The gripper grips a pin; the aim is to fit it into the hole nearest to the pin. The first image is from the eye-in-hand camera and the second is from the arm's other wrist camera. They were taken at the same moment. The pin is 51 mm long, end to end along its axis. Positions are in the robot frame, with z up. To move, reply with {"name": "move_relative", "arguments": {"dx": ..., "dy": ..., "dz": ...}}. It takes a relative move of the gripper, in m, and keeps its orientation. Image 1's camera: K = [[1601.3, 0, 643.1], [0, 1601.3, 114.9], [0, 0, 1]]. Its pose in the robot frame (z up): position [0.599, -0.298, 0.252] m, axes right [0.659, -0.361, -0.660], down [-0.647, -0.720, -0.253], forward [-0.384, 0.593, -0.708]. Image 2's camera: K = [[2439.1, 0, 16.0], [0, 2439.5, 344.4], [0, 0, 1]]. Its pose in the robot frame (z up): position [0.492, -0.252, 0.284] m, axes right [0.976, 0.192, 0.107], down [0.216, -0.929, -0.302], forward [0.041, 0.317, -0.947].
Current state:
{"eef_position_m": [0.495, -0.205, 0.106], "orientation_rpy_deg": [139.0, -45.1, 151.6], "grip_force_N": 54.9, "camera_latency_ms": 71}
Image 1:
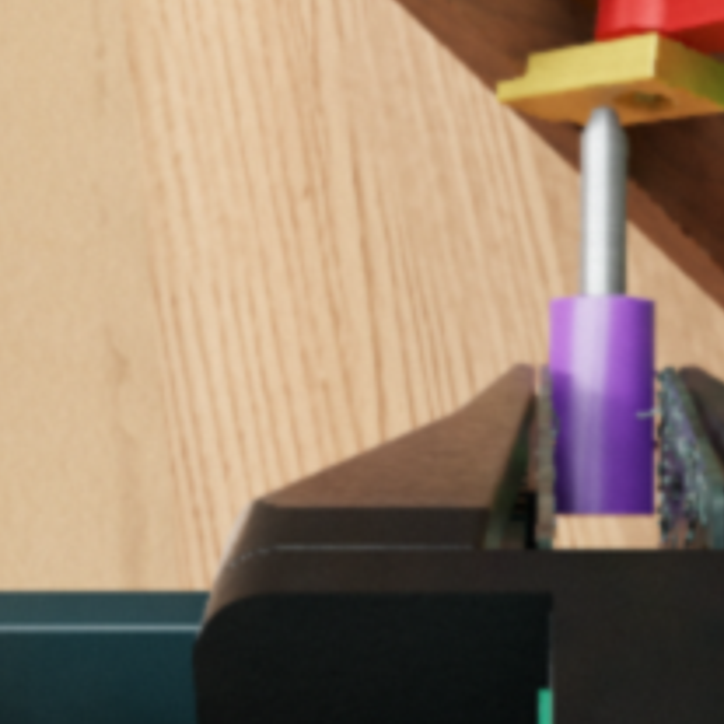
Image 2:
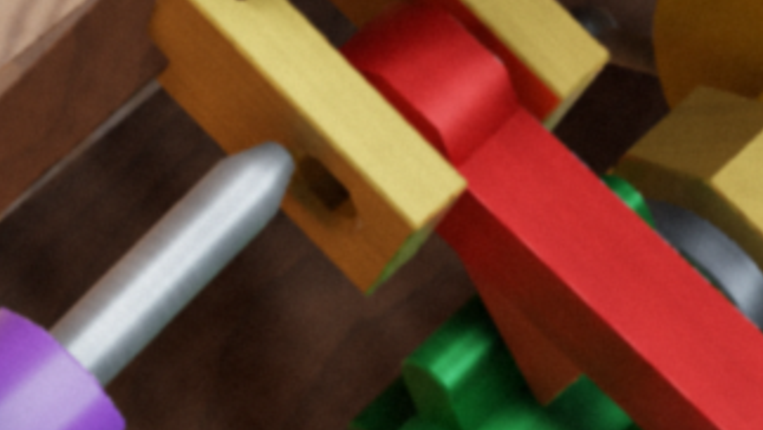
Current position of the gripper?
[0.495, -0.205, 0.106]
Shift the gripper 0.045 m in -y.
{"name": "move_relative", "arguments": {"dx": 0.000, "dy": -0.045, "dz": 0.000}}
